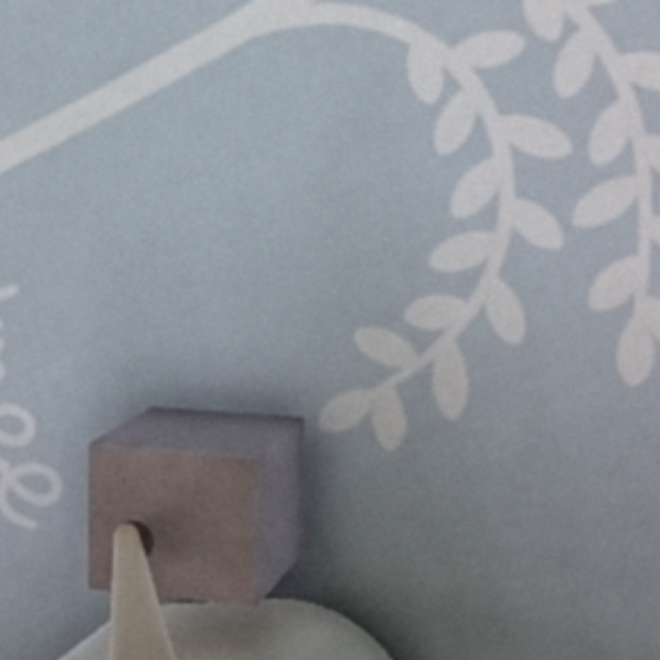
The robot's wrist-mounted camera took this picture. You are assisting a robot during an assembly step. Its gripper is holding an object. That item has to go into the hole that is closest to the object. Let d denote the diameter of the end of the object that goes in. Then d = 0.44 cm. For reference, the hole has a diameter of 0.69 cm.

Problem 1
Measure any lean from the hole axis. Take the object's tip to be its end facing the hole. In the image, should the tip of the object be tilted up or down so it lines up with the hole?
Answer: up
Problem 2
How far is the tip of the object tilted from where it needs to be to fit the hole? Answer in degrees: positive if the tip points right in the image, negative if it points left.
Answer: -21.1°
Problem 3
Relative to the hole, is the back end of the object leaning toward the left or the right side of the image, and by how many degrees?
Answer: Toward the right side, 21.1 degrees
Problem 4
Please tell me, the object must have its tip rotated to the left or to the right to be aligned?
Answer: To the right.
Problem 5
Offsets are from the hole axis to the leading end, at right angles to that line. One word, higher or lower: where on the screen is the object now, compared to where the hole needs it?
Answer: higher
